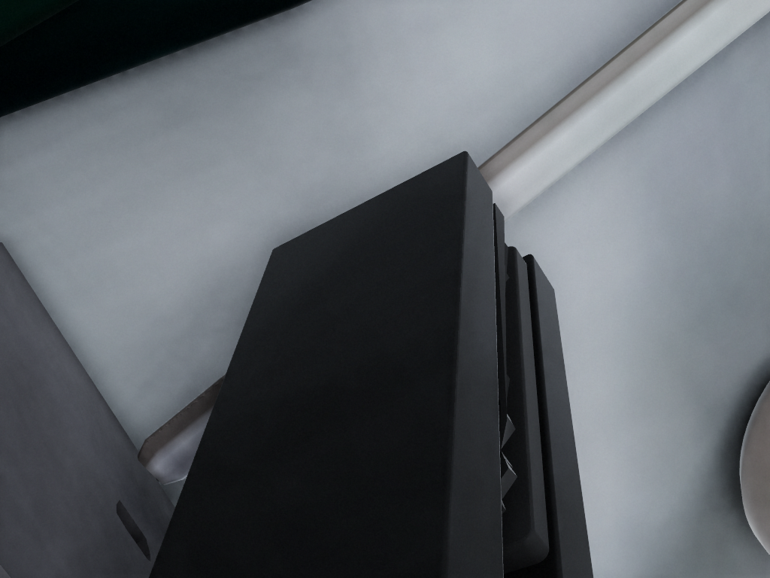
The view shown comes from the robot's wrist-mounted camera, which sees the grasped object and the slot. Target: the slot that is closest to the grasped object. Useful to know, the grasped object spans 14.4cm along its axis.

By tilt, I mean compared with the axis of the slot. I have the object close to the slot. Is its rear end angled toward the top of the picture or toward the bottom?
Top

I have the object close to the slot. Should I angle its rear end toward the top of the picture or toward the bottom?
Bottom

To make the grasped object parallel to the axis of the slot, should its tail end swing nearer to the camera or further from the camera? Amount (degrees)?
2 degrees further

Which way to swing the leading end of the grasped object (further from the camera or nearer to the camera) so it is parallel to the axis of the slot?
Nearer

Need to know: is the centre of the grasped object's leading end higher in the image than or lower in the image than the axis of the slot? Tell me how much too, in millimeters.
6.2 mm higher

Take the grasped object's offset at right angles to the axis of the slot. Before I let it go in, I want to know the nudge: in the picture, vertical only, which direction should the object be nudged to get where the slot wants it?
Down

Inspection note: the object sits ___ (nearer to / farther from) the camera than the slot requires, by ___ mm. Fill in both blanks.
Nearer to, 4.1 mm

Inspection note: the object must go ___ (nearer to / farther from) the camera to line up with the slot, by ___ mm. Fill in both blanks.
Farther from, 4.1 mm
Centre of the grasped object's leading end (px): (150,467)
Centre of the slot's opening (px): (133,529)
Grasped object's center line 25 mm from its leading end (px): (302,345)
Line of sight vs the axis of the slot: 75 degrees
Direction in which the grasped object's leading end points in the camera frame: [-0.78, 0.63, -0.07]
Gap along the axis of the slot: 6.2 mm
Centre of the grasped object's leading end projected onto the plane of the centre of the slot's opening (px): (105,490)
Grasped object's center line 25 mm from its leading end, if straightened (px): (325,380)
